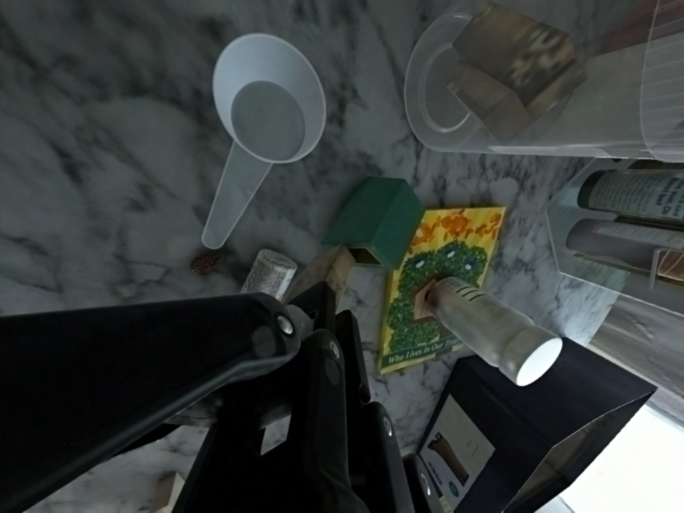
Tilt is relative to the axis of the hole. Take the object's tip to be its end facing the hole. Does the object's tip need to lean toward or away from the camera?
It needs to lean toward the camera.
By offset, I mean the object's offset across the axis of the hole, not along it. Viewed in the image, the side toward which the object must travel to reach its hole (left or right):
Right
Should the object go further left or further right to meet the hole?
right
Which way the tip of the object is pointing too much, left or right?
It points too much to the left.
